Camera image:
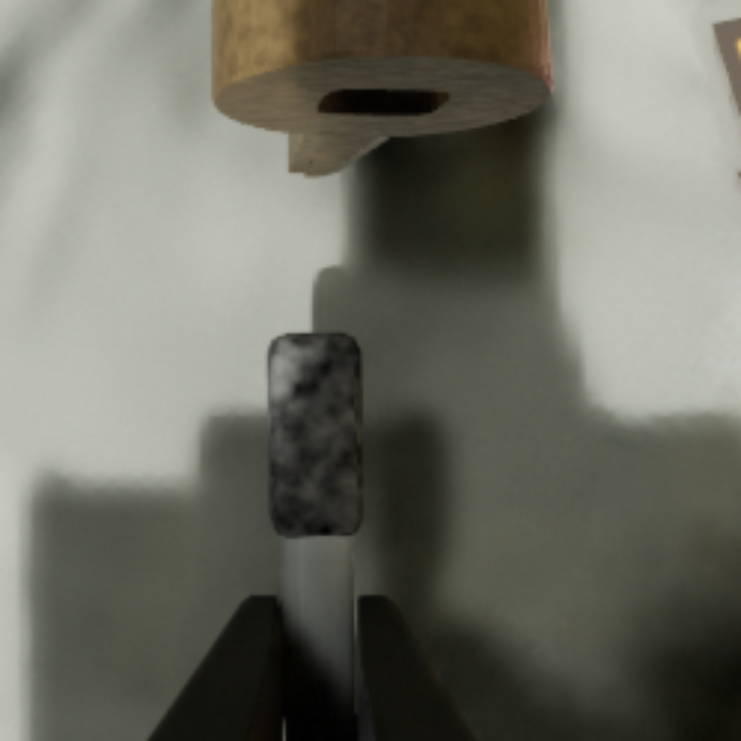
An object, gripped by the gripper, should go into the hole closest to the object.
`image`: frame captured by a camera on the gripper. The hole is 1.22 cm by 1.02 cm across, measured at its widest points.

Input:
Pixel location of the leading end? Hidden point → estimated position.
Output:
[313, 332]
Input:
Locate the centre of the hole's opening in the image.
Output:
[382, 102]
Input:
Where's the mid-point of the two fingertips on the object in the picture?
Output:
[318, 639]
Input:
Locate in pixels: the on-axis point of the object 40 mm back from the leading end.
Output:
[320, 726]
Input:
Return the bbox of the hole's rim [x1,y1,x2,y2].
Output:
[316, 89, 450, 115]
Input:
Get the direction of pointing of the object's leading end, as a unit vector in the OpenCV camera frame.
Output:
[-0.02, -0.98, 0.20]
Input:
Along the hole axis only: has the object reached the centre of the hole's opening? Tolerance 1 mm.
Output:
no
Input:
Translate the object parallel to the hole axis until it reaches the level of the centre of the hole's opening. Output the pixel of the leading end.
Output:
[308, 114]
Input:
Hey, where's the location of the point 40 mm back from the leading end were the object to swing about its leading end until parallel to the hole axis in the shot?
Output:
[324, 728]
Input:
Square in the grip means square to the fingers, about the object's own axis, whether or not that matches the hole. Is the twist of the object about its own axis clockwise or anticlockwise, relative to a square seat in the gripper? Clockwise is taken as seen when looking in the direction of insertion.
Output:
clockwise
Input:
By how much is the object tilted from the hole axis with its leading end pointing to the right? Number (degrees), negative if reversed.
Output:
1
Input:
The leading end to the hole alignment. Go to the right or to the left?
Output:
right
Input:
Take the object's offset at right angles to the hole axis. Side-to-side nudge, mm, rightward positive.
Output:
7 mm
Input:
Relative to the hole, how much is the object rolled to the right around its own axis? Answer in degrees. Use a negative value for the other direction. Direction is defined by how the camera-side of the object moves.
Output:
-4
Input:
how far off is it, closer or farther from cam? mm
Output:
farther, 4 mm
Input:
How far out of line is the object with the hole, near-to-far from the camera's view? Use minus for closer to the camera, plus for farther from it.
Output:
+4 mm
